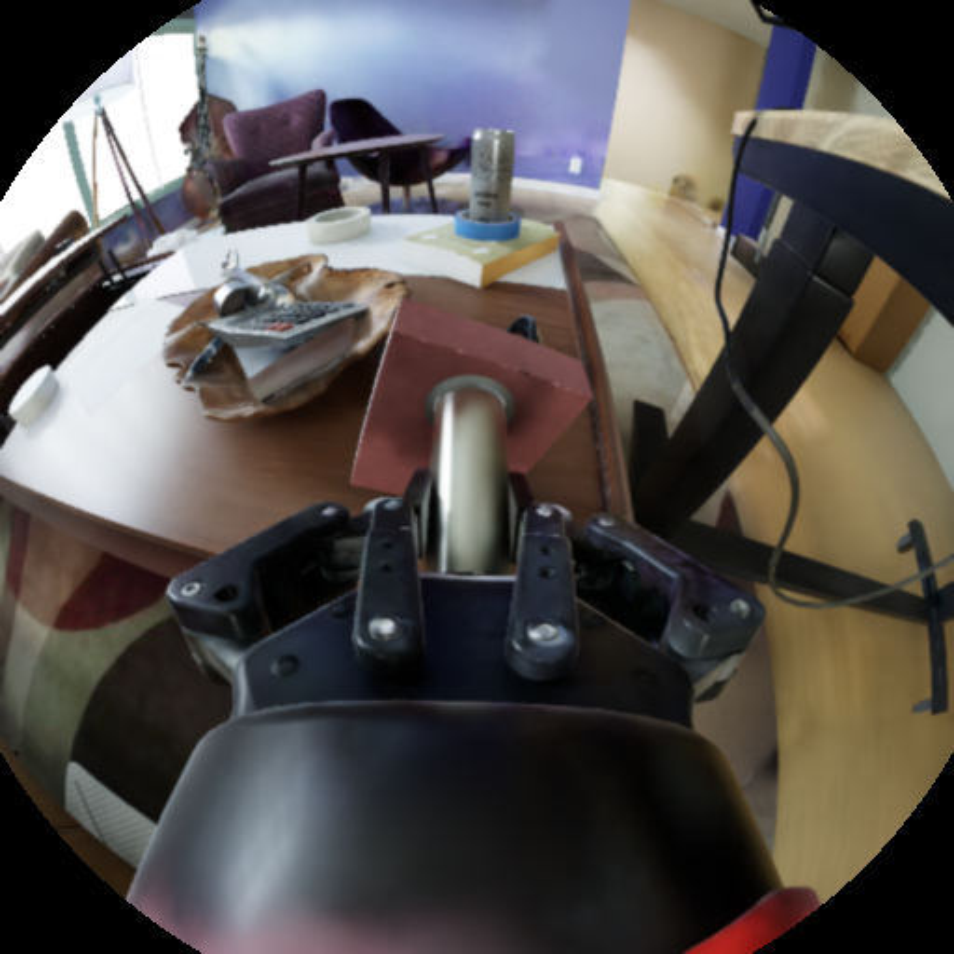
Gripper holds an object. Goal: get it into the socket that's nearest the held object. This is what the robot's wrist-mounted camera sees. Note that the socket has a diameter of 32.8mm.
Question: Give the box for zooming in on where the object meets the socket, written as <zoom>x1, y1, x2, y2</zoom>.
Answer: <zoom>310, 350, 640, 680</zoom>
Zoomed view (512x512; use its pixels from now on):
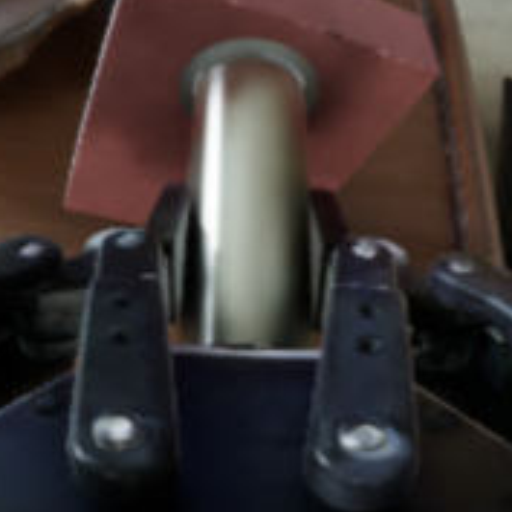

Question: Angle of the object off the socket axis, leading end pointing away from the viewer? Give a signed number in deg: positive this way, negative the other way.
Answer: -4

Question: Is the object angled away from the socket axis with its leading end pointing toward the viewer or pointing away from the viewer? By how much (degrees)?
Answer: Toward, 4°

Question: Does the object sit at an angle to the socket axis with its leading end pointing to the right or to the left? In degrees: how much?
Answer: Right, 1°

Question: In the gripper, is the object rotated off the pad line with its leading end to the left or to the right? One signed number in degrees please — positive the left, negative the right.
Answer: 1
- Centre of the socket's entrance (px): [248, 92]
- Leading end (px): [249, 96]
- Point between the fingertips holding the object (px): [248, 218]
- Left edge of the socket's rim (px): [192, 92]
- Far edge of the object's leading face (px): [249, 128]
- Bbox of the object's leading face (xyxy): [195, 58, 304, 128]
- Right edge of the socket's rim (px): [304, 92]
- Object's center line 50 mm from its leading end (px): [247, 253]
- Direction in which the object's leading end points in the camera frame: [0.00, -0.86, 0.51]
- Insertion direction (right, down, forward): [-0.01, -0.82, 0.57]
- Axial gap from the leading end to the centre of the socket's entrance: 1.8 mm
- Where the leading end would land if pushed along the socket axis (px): [249, 91]
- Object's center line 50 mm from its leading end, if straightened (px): [250, 246]
